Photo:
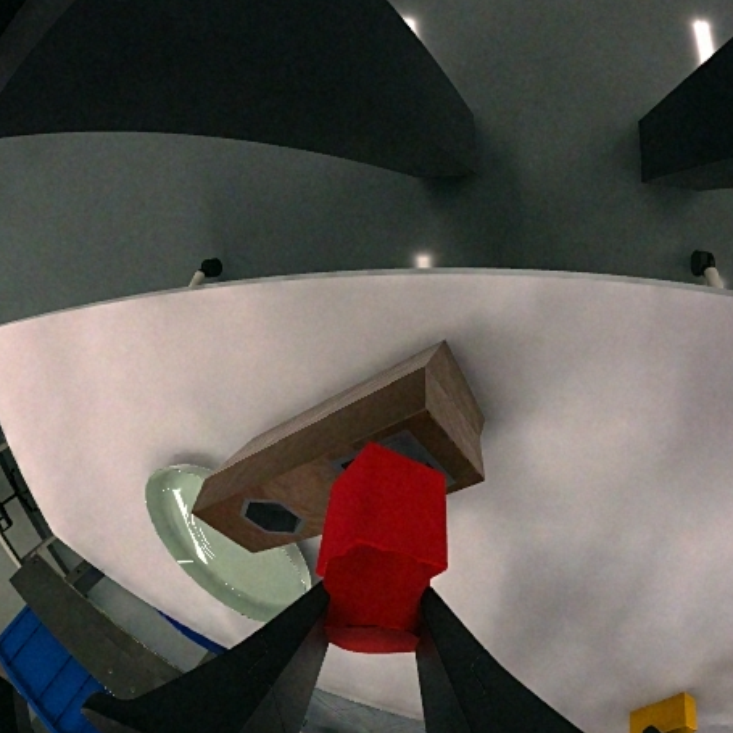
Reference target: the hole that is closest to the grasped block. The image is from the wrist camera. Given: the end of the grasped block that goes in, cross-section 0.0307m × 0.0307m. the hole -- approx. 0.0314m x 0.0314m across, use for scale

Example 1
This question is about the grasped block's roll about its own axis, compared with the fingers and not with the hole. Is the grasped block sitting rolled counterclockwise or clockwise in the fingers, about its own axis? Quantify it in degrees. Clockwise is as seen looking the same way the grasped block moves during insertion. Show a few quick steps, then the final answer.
Across its leading end, its midline runs from (348, 465) to (421, 495)
Square in the fingers, that would run from (344, 477) to (429, 484)
So it's rolled about 29° clockwise
Answer: clockwise, 29°
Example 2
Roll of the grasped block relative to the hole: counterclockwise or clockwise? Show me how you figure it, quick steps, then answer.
Across its leading end, its midline runs from (348, 465) to (421, 495)
Matched to the hole, that would run from (360, 457) to (409, 502)
So it's rolled about 24° counterclockwise
Answer: counterclockwise
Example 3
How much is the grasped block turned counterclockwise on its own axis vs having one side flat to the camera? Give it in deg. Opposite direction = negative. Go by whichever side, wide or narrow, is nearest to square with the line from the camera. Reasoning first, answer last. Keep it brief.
Across its leading end, its midline runs from (348, 465) to (421, 495)
Square to the camera, that would run from (344, 477) to (429, 484)
So it's rolled about 28° clockwise
Answer: -28
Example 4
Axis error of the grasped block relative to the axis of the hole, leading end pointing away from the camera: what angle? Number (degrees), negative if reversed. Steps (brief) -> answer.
If it were straight, the grasped block would be seen about 52° from end-on
It's seen about 52° from end-on
Its back end leans 52 - 52 = 0°
Answer: 0
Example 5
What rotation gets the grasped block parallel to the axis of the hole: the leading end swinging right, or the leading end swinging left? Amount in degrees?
0°
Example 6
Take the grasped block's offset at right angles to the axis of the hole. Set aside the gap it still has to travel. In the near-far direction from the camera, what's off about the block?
It's too near the camera.
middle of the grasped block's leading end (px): (386, 481)
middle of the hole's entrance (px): (393, 473)
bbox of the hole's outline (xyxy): [339, 437, 446, 503]
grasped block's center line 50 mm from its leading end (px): (375, 613)
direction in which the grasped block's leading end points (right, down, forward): [0.07, -0.65, 0.76]
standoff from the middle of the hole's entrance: 13.8 mm
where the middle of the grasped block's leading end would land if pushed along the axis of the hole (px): (389, 452)
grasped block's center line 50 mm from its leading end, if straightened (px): (374, 613)
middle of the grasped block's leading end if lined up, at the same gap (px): (391, 501)
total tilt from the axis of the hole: 0°
